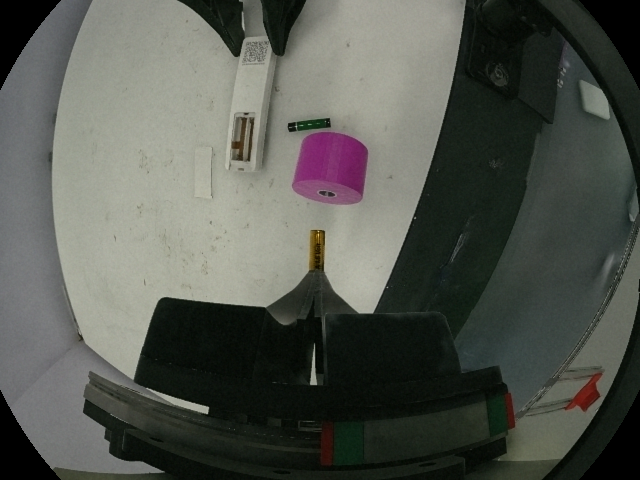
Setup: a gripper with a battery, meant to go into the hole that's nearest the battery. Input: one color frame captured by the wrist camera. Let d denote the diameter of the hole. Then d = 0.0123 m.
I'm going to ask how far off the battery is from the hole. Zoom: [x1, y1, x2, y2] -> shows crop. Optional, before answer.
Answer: [240, 160, 380, 300]
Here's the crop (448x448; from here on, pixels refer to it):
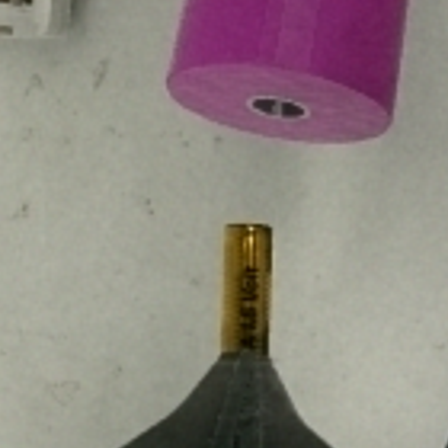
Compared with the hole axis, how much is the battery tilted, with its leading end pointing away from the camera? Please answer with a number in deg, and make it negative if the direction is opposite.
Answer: -4
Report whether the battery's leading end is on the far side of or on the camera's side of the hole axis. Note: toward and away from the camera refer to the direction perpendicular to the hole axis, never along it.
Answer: Camera's side
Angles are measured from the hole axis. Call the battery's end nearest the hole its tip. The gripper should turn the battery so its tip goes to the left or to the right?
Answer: So the tip goes to the right.
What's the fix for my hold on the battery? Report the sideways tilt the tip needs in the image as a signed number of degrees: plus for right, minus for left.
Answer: 8°
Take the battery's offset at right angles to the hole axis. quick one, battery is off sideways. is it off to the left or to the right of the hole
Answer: to the left
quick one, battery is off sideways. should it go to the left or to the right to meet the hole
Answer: to the right
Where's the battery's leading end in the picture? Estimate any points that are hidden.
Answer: (248, 225)
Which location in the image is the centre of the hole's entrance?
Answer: (278, 108)
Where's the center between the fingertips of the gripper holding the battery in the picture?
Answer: (246, 349)
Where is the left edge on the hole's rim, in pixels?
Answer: (251, 103)
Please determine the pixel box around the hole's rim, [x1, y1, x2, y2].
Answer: [251, 98, 305, 117]
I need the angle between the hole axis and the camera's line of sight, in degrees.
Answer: 72°
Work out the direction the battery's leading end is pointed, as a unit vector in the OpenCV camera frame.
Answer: [0.03, -1.00, 0.05]
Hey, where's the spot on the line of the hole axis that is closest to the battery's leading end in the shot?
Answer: (256, 233)
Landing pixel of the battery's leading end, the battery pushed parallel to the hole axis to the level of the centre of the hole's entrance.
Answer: (272, 94)
